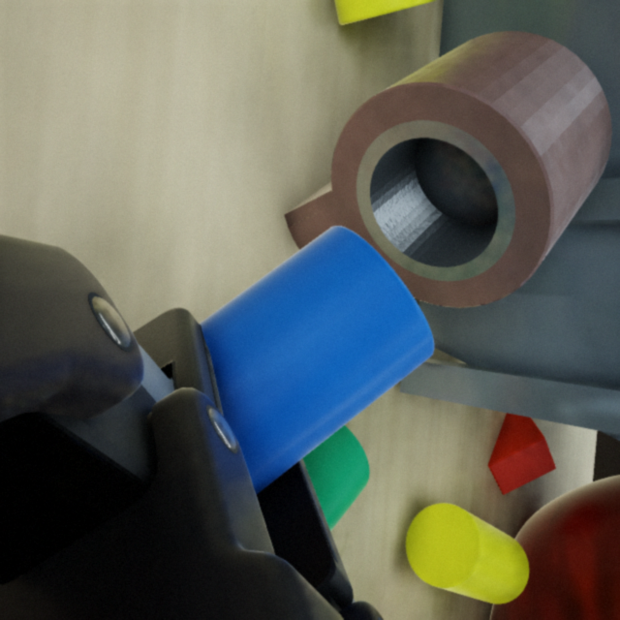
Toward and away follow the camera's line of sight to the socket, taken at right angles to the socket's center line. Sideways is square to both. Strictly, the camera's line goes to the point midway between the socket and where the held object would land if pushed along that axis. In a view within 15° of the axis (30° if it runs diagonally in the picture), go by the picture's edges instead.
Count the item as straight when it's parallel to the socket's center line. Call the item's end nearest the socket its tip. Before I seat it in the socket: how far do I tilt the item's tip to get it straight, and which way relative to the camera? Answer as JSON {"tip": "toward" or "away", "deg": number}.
{"tip": "away", "deg": 32}

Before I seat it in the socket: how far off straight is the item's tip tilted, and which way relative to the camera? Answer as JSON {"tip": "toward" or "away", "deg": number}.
{"tip": "toward", "deg": 32}

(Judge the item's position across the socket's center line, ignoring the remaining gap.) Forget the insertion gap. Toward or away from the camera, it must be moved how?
Away from the camera

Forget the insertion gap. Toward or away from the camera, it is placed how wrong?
Too much toward the camera

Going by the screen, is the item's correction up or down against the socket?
The correction is up on the screen.

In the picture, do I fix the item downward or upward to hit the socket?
Fix it upward in the picture.
